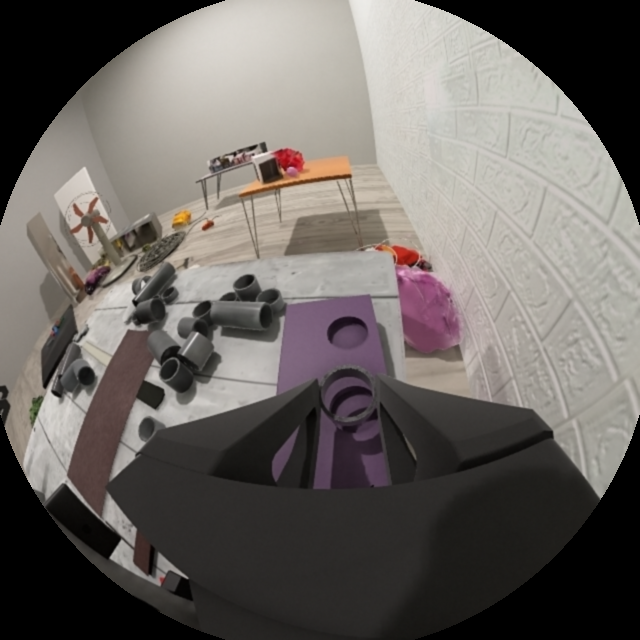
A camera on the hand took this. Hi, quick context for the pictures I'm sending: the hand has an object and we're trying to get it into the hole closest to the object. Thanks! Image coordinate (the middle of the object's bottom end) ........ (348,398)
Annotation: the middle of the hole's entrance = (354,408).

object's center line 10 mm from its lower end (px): (347,392)
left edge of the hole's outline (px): (329,412)
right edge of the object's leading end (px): (376,394)
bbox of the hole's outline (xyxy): [329, 385, 380, 432]
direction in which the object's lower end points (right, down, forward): [0.16, 0.59, 0.79]
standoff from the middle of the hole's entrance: 14.7 mm
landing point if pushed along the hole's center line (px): (350,408)
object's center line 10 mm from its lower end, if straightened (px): (347,390)
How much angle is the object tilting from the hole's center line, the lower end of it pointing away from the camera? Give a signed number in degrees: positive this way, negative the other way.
5
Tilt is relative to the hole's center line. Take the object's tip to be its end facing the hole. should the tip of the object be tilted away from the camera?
no
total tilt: 5°
